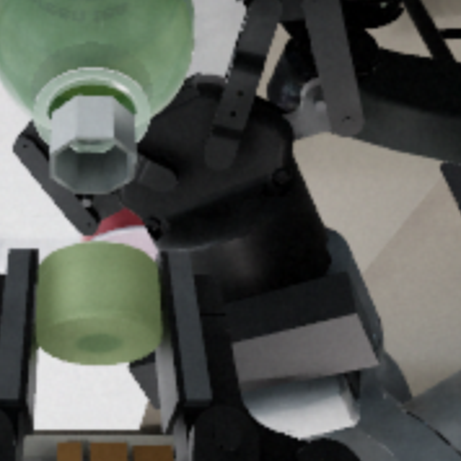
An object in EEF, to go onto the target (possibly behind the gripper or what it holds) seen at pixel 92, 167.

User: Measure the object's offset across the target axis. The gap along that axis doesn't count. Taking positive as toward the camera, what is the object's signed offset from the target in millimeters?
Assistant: -6.7 mm
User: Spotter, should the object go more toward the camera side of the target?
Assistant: Yes
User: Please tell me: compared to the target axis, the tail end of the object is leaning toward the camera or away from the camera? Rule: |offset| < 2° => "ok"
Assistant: ok
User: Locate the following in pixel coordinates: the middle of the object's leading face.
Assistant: [97, 274]
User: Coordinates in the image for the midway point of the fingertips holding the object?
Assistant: [98, 292]
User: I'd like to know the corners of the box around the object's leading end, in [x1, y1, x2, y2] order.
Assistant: [37, 240, 158, 302]
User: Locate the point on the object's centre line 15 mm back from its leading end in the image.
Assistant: [98, 331]
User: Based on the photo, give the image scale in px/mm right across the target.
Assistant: 3.8
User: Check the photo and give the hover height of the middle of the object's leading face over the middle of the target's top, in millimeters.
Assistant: 28.6 mm
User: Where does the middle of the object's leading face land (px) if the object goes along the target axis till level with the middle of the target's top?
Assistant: [96, 183]
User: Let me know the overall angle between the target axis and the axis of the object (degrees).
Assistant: 0°
